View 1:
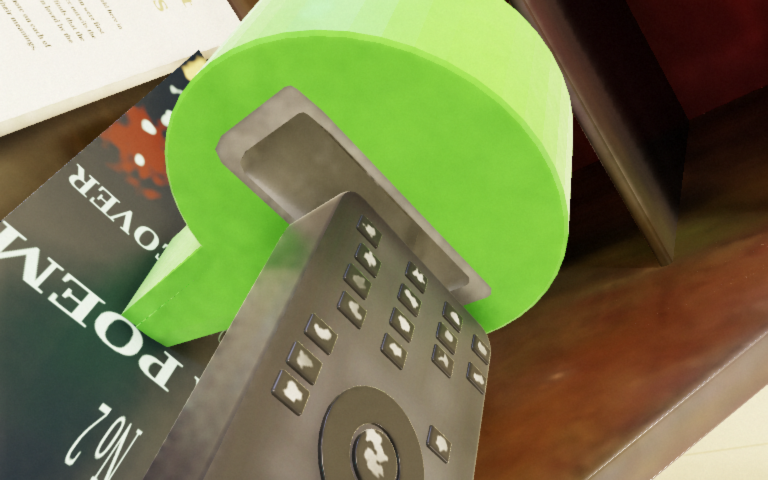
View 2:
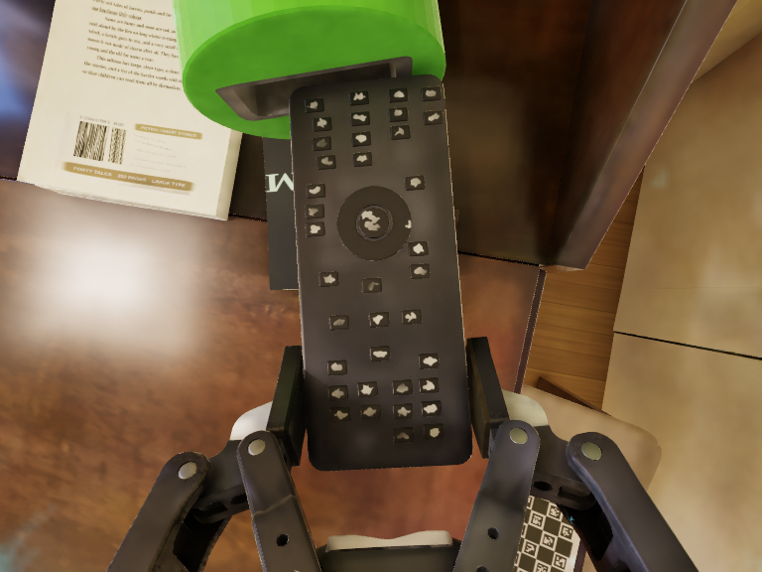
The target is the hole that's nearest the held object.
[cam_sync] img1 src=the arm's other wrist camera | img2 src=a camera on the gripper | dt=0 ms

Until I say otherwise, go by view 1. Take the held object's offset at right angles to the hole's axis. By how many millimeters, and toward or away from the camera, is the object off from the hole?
12.6 mm away from the camera.
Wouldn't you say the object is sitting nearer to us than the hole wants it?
No
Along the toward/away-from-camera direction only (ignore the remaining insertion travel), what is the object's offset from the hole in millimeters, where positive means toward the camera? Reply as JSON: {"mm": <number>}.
{"mm": -12.6}
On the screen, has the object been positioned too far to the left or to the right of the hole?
It has been positioned too far to the right.
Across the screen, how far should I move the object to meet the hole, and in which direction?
13.1 mm to the left
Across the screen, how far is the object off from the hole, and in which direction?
13.1 mm to the right
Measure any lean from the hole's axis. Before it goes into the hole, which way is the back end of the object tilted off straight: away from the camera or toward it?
The back end is tilted 5° toward the camera.
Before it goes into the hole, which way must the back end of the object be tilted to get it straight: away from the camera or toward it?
The back end must be tilted 5° away from the camera.
